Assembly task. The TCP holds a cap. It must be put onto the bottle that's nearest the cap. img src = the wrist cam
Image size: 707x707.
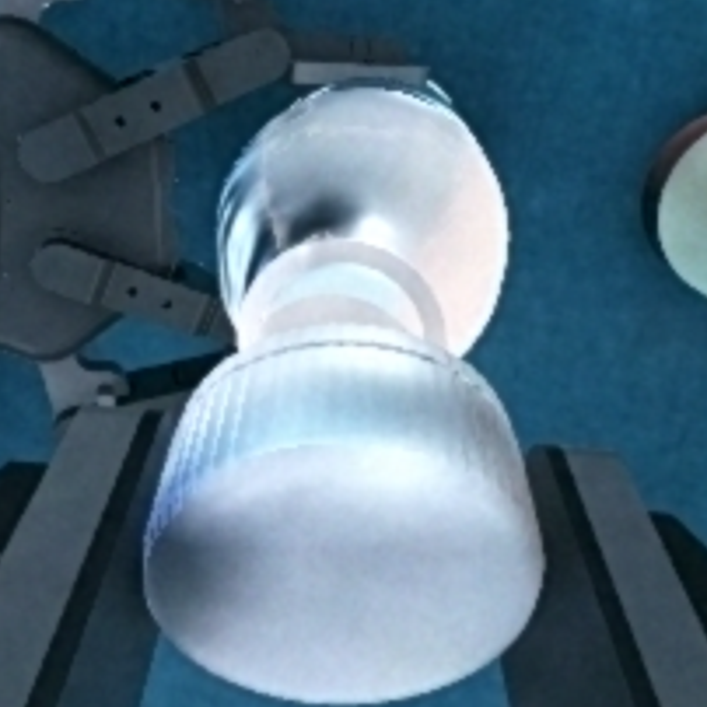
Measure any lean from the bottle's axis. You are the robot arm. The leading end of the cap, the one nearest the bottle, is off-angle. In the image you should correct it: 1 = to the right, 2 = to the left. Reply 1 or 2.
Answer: 1
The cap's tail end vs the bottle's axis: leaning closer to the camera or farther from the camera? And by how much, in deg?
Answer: farther, 15°
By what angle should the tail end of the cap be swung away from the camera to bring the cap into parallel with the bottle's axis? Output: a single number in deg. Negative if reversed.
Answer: -15
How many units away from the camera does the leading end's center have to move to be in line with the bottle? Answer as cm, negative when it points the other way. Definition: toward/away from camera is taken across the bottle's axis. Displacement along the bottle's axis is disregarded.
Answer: 0.59
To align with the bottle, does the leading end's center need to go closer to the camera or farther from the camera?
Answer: farther
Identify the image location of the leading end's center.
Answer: [346, 458]
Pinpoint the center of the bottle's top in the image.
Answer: [332, 384]
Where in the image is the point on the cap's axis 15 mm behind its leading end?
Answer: [343, 584]
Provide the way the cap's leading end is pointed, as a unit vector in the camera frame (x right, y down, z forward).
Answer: [-0.02, -0.63, 0.78]
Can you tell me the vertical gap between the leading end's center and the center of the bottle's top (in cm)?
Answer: 3.11 cm
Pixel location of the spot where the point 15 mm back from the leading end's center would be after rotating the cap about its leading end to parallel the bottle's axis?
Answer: [333, 546]
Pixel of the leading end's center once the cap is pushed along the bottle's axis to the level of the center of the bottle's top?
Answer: [362, 348]
